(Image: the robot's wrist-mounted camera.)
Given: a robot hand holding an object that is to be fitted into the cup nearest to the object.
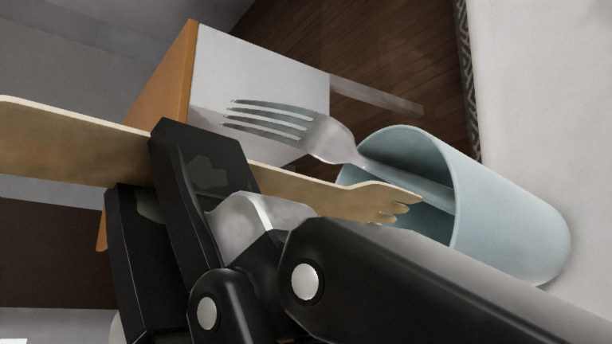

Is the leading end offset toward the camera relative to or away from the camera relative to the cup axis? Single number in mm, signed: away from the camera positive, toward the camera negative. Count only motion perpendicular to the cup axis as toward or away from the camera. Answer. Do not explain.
-17.7

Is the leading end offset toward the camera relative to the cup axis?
yes

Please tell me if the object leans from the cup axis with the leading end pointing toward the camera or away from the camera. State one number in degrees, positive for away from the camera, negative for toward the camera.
18
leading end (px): (400,215)
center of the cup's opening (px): (381,213)
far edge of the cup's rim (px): (330,203)
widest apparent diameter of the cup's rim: 177 px
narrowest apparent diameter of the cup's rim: 124 px
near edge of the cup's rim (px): (452,227)
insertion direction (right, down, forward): [0.83, 0.19, 0.53]
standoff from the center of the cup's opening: 4.8 mm
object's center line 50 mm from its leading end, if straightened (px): (307,197)
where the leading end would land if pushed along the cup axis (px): (408,216)
